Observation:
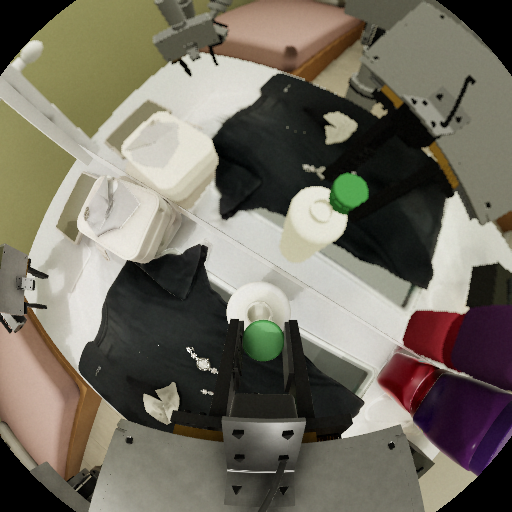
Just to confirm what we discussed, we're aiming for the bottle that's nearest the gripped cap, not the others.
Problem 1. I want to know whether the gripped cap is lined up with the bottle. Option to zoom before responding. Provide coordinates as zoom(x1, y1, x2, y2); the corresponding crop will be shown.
zoom(210, 270, 320, 380)
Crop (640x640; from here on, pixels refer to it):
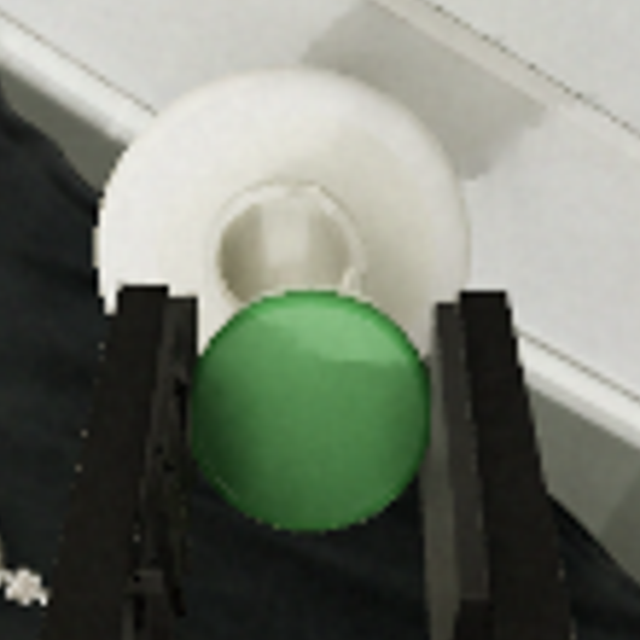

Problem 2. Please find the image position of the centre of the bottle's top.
[282, 264]

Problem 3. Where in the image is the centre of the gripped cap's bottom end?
[309, 389]

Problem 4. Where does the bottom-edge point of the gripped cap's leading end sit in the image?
[309, 494]

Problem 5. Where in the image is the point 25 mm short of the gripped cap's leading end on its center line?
[309, 413]

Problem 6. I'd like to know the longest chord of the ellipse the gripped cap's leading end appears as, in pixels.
218 px

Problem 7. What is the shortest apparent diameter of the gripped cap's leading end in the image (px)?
210 px

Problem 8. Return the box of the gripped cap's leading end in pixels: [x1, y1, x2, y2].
[201, 283, 418, 493]

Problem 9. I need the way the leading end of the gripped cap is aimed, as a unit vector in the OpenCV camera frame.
[0.03, 0.25, 0.97]

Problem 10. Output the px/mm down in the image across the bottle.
6.1

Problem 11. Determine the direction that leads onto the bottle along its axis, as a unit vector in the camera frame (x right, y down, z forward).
[0.03, 0.14, 0.99]

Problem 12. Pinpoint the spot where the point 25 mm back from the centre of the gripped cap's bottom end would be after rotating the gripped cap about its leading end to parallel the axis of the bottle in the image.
[309, 433]

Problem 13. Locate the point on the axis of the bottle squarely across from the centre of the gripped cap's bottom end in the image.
[279, 281]

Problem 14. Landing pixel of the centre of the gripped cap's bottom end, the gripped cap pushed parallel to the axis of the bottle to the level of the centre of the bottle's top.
[310, 363]

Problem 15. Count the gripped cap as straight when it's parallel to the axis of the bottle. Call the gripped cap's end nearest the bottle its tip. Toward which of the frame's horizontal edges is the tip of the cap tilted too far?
Toward the bottom edge

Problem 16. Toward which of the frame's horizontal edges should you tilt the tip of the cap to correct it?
Toward the top edge

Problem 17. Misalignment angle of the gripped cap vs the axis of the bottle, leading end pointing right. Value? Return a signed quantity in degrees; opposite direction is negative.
0

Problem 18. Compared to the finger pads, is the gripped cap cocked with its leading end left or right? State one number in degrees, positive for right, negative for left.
0

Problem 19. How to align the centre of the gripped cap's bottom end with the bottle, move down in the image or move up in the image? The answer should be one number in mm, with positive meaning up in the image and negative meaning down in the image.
16.3

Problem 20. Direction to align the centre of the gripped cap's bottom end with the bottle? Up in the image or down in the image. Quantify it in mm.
up, 16.3 mm
